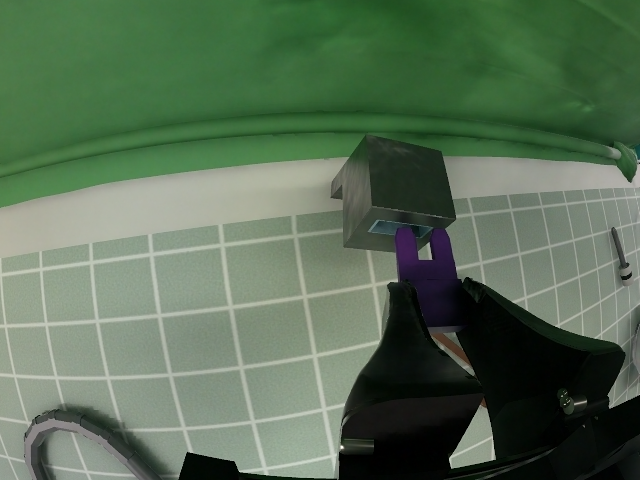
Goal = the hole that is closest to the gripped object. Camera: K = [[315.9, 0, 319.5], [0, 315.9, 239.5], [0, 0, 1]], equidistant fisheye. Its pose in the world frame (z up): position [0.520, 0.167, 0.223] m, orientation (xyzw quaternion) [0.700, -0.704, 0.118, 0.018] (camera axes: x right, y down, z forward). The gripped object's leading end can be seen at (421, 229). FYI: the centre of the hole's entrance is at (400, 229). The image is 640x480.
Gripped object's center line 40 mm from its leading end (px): (432, 313)
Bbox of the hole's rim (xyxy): [370, 220, 431, 237]
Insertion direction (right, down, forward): [0.02, -0.91, 0.42]
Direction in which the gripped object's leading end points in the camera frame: [0.03, -0.86, 0.51]
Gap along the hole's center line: 2.2 mm
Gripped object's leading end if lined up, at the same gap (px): (401, 233)
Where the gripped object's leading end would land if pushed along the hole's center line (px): (420, 225)
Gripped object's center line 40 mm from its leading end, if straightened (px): (429, 316)

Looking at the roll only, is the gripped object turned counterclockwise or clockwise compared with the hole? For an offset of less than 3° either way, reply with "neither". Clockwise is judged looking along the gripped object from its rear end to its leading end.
Counterclockwise

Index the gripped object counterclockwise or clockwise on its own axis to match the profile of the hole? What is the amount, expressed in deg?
Clockwise, 12°

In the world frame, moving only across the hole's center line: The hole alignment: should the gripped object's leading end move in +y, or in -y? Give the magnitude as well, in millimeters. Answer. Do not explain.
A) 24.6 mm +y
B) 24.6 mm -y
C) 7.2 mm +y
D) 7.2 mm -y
C

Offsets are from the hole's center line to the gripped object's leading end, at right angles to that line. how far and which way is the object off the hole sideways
9.4 mm right

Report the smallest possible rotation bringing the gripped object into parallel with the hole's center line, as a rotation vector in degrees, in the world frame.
[0, -6, 2]

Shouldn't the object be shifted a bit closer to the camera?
No

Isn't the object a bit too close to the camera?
Yes

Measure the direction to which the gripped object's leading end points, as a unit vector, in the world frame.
[0.92, -0.12, -0.37]

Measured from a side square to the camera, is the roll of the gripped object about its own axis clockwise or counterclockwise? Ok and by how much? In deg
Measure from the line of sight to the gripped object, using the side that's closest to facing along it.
Clockwise, 20°

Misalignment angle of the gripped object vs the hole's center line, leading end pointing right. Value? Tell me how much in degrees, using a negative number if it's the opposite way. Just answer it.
-1

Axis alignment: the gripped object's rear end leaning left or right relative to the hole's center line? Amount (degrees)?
Right, 1°

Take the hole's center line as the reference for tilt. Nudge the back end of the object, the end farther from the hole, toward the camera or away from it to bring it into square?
Away from it

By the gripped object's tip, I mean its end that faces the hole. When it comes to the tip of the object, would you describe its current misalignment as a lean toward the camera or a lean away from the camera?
Away

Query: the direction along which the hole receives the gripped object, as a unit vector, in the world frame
[0.96, -0.09, -0.27]
